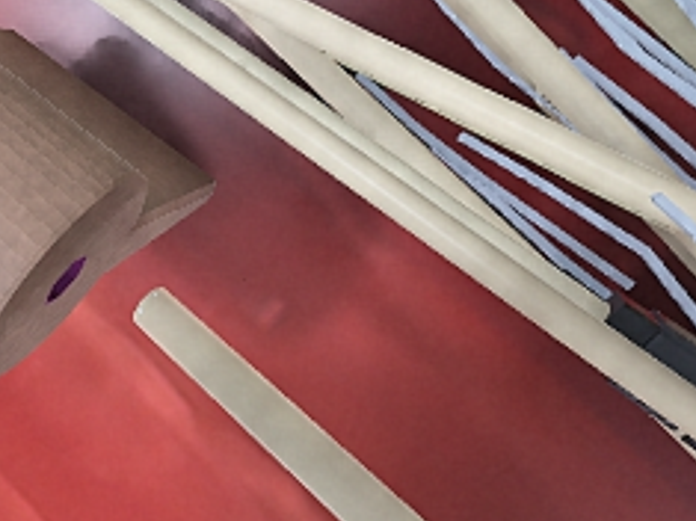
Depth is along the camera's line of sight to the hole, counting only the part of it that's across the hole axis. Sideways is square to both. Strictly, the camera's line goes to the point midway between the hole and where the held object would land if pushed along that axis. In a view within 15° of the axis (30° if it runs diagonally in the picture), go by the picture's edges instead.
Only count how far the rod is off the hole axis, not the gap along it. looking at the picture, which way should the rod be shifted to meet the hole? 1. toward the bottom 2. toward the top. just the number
1
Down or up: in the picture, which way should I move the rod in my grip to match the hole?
down
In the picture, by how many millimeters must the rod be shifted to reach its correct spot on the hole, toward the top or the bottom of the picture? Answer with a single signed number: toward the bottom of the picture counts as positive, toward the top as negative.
+3.8 mm
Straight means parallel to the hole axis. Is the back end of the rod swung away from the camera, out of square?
No
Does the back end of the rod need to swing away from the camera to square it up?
Yes
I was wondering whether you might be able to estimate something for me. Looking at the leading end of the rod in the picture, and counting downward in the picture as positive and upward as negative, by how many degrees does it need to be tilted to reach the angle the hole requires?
+3°
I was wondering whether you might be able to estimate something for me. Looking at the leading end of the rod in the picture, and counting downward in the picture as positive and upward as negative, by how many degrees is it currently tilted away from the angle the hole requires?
-3°
